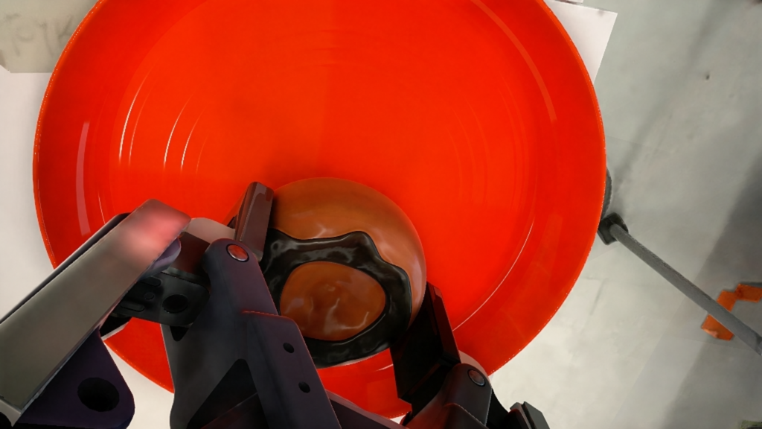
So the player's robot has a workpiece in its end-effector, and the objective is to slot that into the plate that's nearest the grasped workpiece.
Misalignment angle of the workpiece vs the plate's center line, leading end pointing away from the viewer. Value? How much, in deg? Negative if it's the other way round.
-0.1
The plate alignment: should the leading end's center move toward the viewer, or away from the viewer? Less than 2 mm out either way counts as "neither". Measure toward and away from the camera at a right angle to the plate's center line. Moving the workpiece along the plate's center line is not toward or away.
Toward
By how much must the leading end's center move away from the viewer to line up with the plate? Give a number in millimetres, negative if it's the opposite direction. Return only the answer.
-11
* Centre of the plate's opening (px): x=333, y=219
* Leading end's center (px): x=327, y=261
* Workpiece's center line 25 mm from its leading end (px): x=331, y=305
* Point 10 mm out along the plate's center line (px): x=335, y=233
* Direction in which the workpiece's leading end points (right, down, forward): [-0.13, -0.44, 0.89]
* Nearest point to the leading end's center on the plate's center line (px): x=334, y=229
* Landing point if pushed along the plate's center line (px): x=325, y=250
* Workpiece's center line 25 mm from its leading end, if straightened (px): x=331, y=305
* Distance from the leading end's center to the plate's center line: 12 mm
